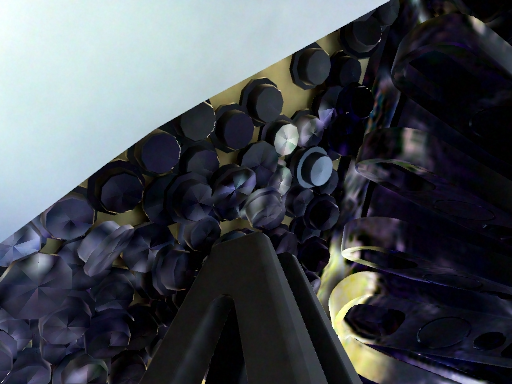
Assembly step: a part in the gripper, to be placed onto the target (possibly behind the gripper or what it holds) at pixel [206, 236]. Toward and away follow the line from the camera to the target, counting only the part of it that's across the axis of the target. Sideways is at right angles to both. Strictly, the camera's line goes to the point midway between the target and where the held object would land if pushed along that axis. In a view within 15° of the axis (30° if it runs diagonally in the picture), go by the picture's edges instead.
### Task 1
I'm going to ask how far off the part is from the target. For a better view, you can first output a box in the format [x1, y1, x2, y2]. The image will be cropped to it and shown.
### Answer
[160, 190, 260, 290]
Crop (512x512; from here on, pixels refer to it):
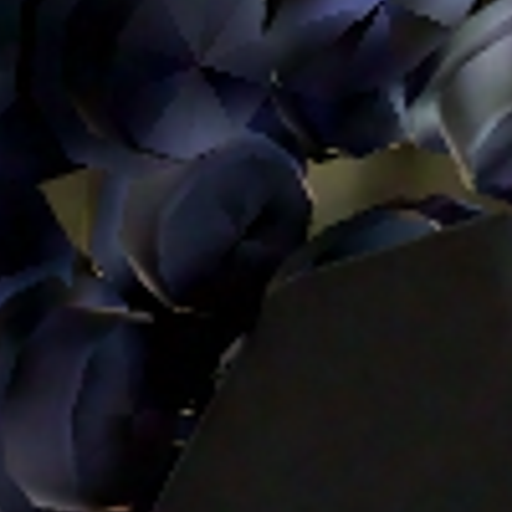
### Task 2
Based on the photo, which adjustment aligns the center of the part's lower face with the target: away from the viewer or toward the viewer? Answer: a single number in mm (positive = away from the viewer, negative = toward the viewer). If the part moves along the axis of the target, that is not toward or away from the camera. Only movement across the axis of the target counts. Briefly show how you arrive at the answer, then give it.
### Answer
Leading end at (355, 325), target at (239, 238)
Gap along the axis ≈ 7.0 mm
Pushed straight on, it lands at (283, 266)
Its miss has a component of 51.8 px away from the viewer
Scale that way ≈ 14.39 px/mm
Offset = 51.8 / 14.39 = 3.6 mm
=> -3.6
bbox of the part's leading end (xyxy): [240, 209, 462, 440]
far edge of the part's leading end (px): (422, 382)
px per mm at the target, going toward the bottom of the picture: 19.7
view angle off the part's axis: 46°
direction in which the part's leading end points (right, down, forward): [-0.58, -0.37, 0.73]
